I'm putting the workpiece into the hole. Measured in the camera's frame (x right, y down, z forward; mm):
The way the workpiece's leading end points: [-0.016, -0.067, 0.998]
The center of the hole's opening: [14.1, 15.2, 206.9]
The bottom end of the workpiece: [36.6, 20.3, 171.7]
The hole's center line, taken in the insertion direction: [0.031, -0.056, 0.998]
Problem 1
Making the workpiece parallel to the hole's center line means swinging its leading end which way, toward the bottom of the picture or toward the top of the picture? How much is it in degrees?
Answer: Down, 1°

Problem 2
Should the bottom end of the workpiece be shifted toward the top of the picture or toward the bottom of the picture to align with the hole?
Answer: Up

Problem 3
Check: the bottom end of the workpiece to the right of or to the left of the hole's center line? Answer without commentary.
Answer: Right

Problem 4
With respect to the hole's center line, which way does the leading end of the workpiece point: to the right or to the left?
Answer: Left
